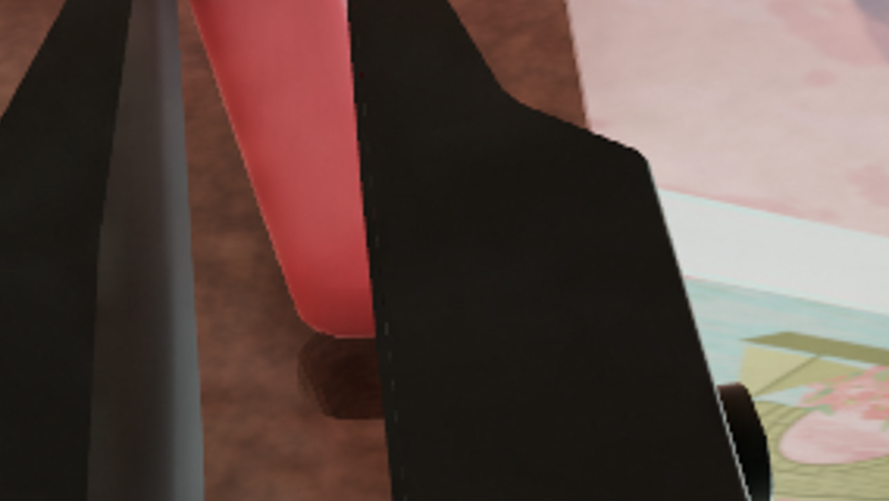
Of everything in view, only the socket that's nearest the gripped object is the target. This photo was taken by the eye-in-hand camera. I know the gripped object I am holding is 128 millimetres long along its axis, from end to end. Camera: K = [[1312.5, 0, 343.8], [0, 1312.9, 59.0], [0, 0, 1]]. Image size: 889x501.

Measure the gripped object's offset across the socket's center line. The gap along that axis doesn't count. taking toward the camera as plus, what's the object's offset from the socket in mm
-3.9 mm
